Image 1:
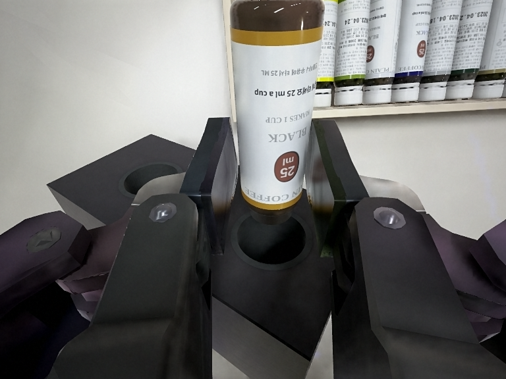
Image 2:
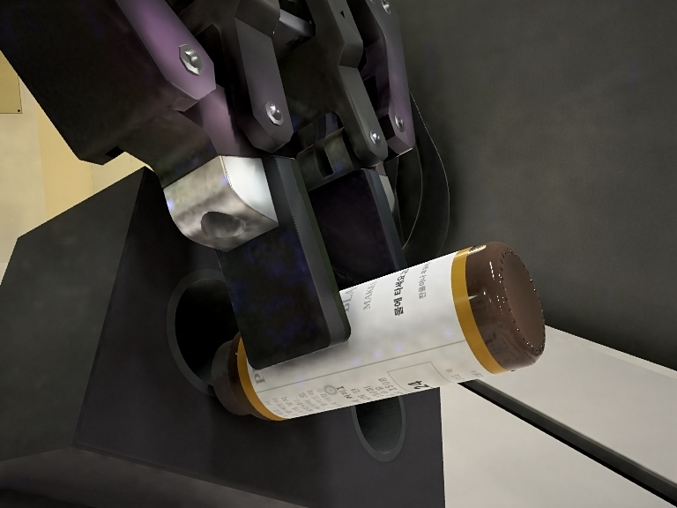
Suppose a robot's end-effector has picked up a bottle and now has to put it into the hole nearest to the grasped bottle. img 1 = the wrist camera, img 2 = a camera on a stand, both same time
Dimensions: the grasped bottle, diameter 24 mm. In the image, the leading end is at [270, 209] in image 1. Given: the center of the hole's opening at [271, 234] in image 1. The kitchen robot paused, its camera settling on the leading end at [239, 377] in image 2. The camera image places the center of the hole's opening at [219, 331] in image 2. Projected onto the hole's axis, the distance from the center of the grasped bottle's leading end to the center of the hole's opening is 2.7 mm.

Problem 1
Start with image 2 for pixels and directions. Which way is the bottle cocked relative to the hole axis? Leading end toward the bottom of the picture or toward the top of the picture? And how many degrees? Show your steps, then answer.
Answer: Leading end at [239, 377]
50 mm back along its center line: [419, 328]
If it were straight, that would be at [419, 332]
The difference has a component of 4.1 px toward the top of the picture
At about 5.08 px/mm, that's 4.1 / 5.08 = 0.8 mm
Its tail end leans asin(0.8 / 50) = 1° that way, so its leading end points toward the bottom of the picture
Answer: down, 1°
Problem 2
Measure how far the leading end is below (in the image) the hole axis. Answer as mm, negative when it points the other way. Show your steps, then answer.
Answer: Leading end at [239, 377], hole at [219, 331]
Gap along the axis ≈ 2.7 mm
Pushed straight in, it lands at [231, 379]
Its miss has a component of 48.9 px toward the bottom of the picture
Scale that way ≈ 4.11 px/mm
Offset = 48.9 / 4.11 = 11.9 mm
Answer: 11.9
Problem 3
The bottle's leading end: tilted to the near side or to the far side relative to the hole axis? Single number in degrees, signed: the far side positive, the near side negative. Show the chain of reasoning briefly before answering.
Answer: Leading end at [239, 377]
50 mm back along its center line: [419, 328]
If it were straight, that would be at [419, 332]
The difference has a component of 1.2 px to the far side
At about 2.29 px/mm, that's 1.2 / 2.29 = 0.5 mm
Its tail end leans asin(0.5 / 50) = 1° that way, so its leading end points to the near side
Answer: -1
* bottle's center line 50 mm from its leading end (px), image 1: [274, 89]
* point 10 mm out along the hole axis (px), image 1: [272, 216]
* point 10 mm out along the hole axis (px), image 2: [248, 322]
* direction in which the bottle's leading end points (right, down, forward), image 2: [-0.80, 0.30, 0.52]
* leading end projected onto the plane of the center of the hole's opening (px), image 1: [270, 213]
